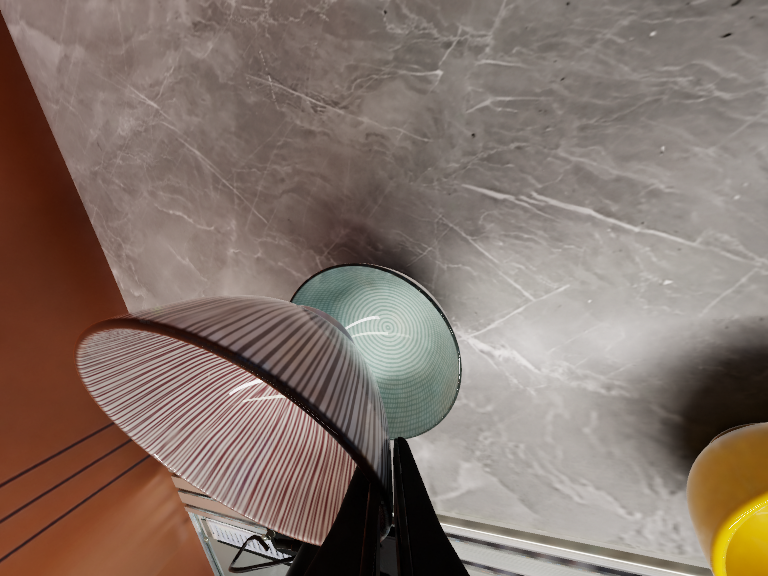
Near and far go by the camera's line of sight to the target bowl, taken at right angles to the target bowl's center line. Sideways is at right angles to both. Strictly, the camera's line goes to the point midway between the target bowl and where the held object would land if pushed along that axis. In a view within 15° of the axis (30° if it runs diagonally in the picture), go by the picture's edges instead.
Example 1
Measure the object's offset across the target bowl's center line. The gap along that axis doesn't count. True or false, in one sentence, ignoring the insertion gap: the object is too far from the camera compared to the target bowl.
True, it is too far from the camera.
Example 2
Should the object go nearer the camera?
Yes
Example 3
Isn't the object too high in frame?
Yes
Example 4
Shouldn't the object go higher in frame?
No
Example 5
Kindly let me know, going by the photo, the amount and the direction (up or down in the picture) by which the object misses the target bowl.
Up, 24.3 mm
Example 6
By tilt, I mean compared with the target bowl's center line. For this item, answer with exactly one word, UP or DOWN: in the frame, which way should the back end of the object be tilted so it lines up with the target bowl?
UP
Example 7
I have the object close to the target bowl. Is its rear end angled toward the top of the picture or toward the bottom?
Bottom
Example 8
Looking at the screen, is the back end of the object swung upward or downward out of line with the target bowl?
downward
